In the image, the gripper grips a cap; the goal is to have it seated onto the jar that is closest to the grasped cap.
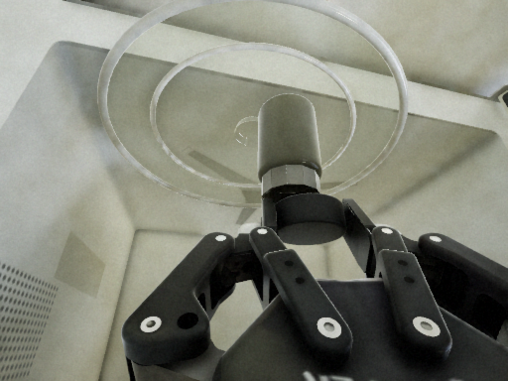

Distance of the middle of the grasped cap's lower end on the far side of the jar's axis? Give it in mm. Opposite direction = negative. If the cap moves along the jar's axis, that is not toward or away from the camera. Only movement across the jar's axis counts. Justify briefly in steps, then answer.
Leading end at [306, 208], jar at [290, 198]
Gap along the axis ≈ 6.3 mm
Pushed straight on, it lands at [305, 199]
Its miss has a component of 1.3 px to the far side
Scale that way ≈ 0.74 px/mm
Offset = 1.3 / 0.74 = 1.8 mm
Answer: 1.8
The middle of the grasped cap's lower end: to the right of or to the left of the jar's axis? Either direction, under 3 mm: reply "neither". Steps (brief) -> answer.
Leading end at [306, 208], jar at [290, 198]
Gap along the axis ≈ 6.3 mm
Pushed straight on, it lands at [305, 199]
Its miss has a component of 14.7 px right
Scale that way ≈ 1.62 px/mm
Offset = 14.7 / 1.62 = 9.1 mm
Answer: Right
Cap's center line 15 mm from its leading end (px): [308, 231]
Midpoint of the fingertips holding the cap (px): [305, 214]
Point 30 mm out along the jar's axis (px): [293, 245]
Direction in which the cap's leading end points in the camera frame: [0.01, -0.88, 0.48]
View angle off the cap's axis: 65 deg
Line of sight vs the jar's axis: 63 deg
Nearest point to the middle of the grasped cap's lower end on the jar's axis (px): [291, 208]
